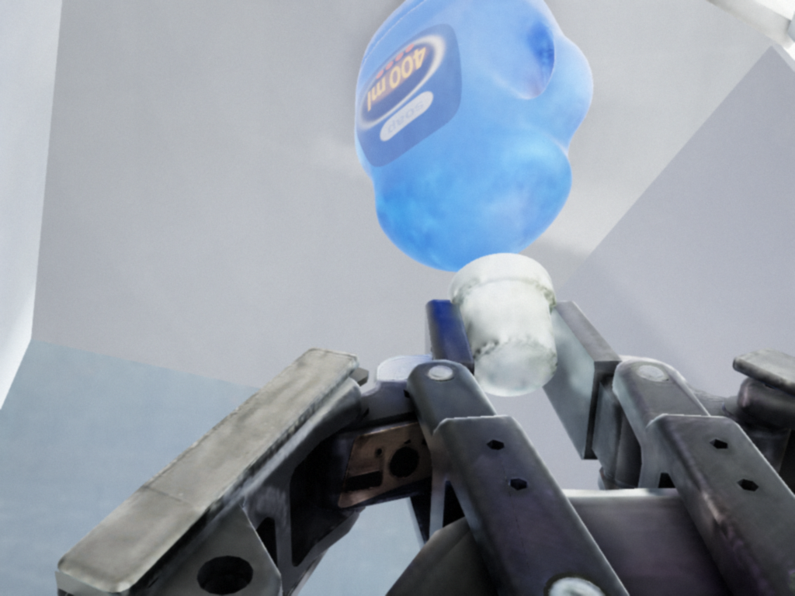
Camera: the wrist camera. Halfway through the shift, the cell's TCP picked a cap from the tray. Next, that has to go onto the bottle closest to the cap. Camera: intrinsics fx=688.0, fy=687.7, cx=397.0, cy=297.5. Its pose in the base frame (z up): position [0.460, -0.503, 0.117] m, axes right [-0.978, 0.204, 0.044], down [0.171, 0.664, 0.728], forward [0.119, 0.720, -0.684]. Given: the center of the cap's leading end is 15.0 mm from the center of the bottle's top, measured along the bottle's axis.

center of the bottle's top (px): (489, 241)
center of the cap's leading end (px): (499, 292)
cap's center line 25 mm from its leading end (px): (513, 370)
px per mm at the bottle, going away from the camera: 2.9
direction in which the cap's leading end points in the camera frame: [-0.02, -0.68, 0.74]
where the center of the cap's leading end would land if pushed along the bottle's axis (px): (490, 250)
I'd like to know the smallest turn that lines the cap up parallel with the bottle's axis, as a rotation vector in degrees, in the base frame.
[-4, -1, 0]
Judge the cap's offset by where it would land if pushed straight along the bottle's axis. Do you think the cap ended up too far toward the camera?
No
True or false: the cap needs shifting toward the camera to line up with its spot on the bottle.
True
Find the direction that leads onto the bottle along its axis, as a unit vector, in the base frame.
[0.00, 0.00, -1.00]
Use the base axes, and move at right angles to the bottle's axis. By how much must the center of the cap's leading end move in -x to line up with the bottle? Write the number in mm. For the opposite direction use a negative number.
0.0
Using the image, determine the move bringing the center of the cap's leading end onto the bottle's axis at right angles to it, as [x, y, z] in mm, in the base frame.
[0.0, -3.3, 0.0]
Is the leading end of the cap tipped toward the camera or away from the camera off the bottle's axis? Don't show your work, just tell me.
away
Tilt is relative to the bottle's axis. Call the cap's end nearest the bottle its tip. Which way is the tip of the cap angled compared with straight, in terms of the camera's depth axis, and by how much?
Away from the camera, 4°
